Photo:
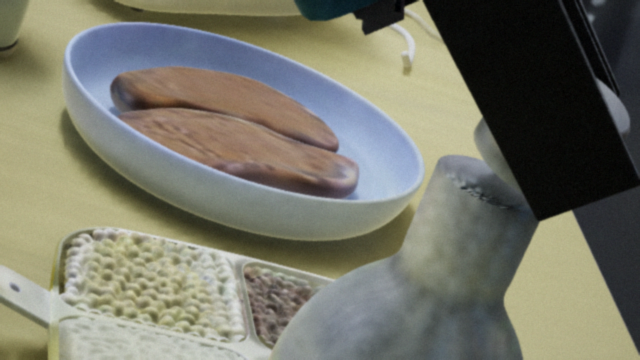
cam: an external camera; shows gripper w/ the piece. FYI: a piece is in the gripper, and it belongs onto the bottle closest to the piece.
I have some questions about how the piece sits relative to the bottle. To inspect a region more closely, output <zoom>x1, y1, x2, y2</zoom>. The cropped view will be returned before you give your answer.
<zoom>370, 30, 620, 280</zoom>
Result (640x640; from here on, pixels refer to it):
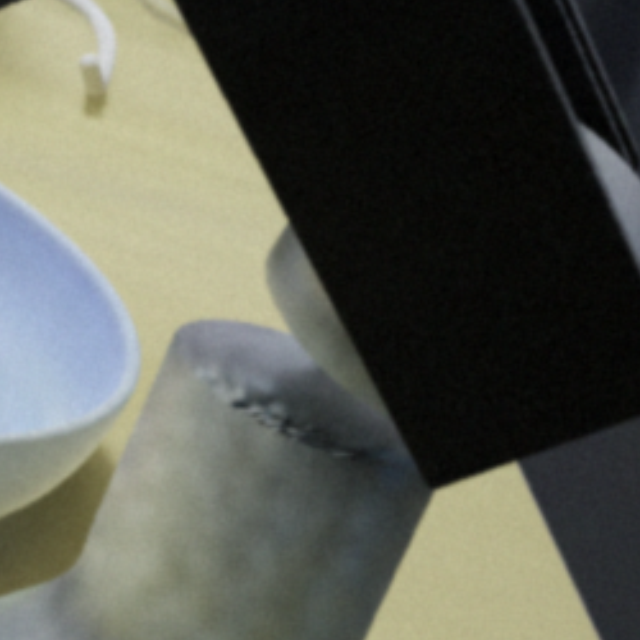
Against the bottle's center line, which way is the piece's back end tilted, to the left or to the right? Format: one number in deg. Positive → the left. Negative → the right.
-10
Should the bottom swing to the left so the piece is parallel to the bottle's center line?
No
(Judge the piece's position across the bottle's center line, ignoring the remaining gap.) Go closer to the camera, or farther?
Closer.
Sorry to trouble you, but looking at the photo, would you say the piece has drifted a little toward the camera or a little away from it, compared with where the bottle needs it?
away
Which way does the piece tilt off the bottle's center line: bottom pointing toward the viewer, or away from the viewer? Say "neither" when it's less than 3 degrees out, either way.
Away
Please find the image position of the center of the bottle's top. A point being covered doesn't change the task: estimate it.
[312, 393]
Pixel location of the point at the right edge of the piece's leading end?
[533, 434]
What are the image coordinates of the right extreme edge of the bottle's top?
[452, 456]
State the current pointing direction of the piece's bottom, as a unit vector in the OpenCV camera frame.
[-0.45, 0.73, 0.52]
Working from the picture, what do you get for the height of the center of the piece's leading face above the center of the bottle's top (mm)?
5.9 mm
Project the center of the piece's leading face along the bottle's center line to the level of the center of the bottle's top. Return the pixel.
[372, 403]
